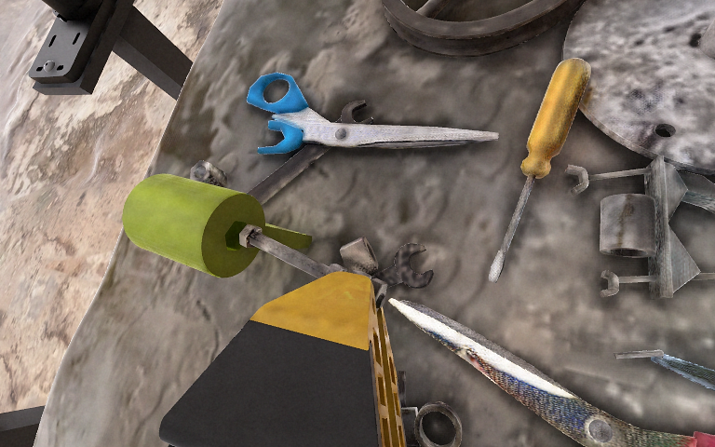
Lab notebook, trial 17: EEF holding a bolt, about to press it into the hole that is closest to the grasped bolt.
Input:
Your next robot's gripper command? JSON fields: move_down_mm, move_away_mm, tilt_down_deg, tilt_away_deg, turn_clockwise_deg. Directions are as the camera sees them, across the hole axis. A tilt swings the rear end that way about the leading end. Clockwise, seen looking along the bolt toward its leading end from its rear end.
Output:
{"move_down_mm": 2.0, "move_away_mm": 2.9, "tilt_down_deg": -8, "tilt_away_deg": -1, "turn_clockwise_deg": 0}
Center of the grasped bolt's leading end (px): (247, 234)
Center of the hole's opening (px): (236, 236)
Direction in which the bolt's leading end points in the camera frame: [-0.86, -0.35, 0.38]
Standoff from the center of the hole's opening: 8 mm
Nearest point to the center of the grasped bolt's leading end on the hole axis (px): (250, 240)
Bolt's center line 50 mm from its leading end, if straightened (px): (346, 265)
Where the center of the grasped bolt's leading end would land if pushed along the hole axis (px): (234, 230)
